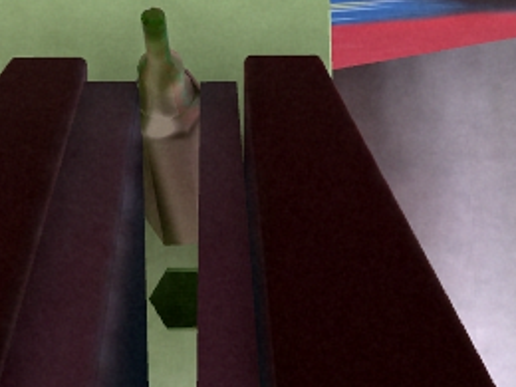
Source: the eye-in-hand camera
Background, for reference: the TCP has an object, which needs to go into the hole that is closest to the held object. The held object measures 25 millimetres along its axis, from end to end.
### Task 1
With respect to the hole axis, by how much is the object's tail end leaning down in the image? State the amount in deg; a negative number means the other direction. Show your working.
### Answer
Leading end at (183, 221)
20 mm back along its center line: (160, 66)
If it were straight, that would be at (199, 195)
The difference has a component of 131.5 px up in the image
At about 19.66 px/mm, that's 131.5 / 19.66 = 6.7 mm
Its tail end leans asin(6.7 / 20) = 20° that way, so its leading end points down in the image
=> -20
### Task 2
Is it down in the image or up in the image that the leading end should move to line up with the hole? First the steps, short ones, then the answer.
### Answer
Leading end at (183, 221), hole at (186, 298)
Gap along the axis ≈ 27.6 mm
Pushed straight in, it lands at (170, 242)
Its miss has a component of 56.6 px up in the image
Scale that way ≈ 11.77 px/mm
Offset = 56.6 / 11.77 = 4.8 mm
=> down
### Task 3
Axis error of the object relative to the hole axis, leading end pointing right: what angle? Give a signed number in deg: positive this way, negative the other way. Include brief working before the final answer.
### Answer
Leading end at (183, 221)
20 mm back along its center line: (160, 66)
If it were straight, that would be at (199, 195)
The difference has a component of 38.6 px left
At about 19.82 px/mm, that's 38.6 / 19.82 = 1.9 mm
Its tail end leans asin(1.9 / 20) = 5° that way, so its leading end points right
=> +5
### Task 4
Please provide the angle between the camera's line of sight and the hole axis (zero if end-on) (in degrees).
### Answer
2°
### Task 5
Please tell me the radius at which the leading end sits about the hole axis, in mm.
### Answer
5.0 mm
